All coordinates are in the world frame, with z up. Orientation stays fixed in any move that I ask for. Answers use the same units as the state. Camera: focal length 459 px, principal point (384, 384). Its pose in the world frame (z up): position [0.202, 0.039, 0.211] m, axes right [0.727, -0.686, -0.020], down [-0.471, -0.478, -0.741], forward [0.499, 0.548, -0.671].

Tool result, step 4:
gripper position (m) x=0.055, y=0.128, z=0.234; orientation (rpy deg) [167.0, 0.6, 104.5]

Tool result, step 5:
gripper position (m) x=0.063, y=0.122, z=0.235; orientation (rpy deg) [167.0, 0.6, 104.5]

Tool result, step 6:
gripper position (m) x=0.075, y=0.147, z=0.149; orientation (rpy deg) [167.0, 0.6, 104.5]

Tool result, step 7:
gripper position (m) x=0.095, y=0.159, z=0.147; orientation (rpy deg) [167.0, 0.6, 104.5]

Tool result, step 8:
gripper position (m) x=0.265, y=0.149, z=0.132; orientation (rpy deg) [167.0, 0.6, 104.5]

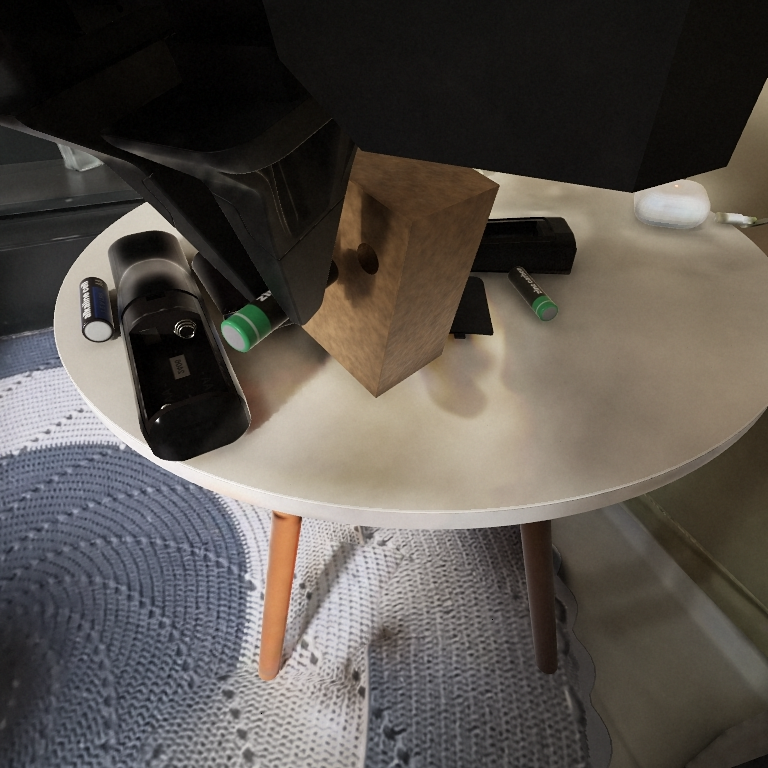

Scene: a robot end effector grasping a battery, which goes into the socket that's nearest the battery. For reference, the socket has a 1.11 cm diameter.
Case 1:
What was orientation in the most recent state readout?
[167.0, 0.6, 104.5]
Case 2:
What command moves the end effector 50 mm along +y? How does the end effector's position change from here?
x=0.000, y=0.050, z=0.000
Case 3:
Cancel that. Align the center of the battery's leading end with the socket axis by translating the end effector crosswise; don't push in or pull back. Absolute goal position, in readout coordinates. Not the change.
x=0.265, y=0.144, z=0.132
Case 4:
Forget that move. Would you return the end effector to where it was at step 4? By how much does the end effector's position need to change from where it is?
x=-0.210, y=-0.021, z=0.102
